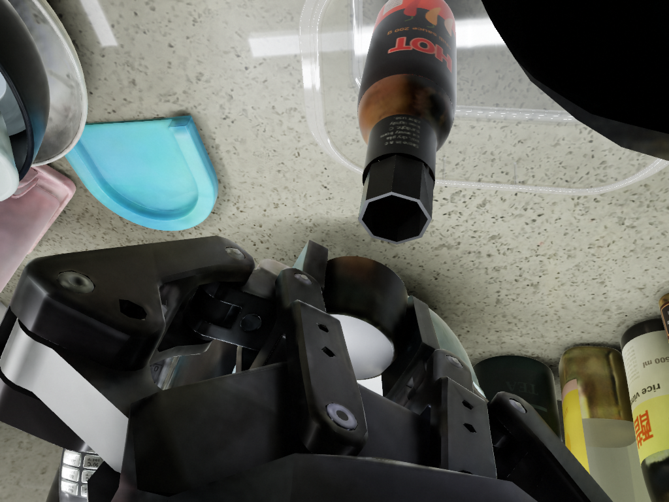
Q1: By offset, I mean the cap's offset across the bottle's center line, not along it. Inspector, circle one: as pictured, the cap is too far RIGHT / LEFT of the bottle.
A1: Left
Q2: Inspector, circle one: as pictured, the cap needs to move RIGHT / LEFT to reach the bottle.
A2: Right
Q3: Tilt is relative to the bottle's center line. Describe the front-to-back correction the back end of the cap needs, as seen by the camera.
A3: Leaning away from the camera
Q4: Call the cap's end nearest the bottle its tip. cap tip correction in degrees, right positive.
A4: -4.9
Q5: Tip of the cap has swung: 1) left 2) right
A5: 2
